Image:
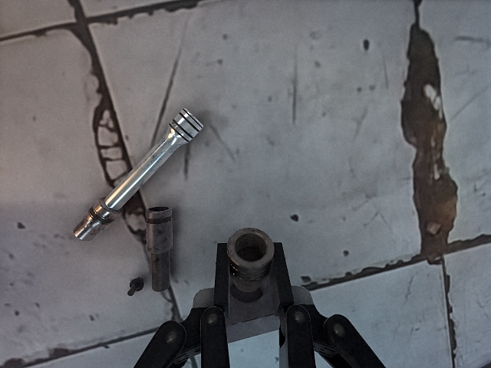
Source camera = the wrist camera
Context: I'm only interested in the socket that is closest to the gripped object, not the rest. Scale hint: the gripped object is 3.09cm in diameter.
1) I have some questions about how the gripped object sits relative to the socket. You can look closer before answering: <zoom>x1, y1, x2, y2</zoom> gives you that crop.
<zoom>220, 220, 320, 320</zoom>
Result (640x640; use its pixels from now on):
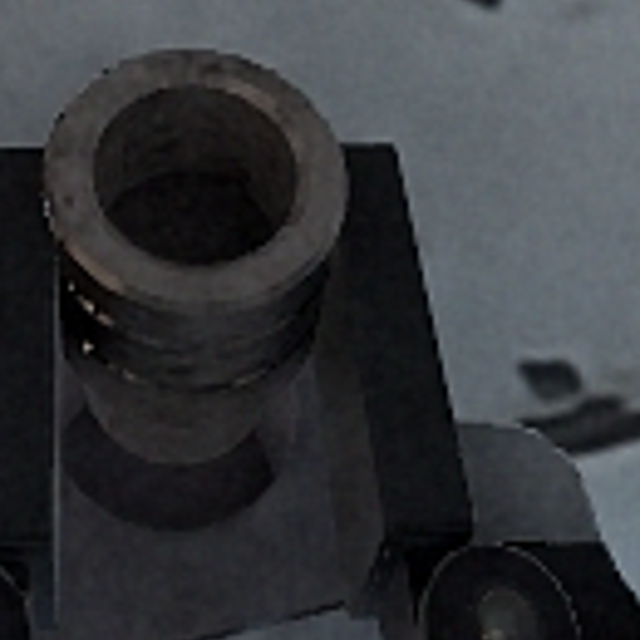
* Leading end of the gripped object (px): (176, 368)
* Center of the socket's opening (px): (171, 394)
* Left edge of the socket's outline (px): (45, 377)
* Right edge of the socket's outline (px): (298, 412)
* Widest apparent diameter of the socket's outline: 257 px
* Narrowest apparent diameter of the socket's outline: 248 px
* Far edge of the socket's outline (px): (183, 280)
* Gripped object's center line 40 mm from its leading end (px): (194, 178)
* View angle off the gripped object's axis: 26°
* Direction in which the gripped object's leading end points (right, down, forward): [-0.04, 0.79, 0.62]
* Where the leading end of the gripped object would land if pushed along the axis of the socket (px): (173, 394)
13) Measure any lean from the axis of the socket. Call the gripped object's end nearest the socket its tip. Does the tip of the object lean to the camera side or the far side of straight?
It leans to the far side, by 3°.
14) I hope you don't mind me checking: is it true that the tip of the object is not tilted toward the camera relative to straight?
Yes
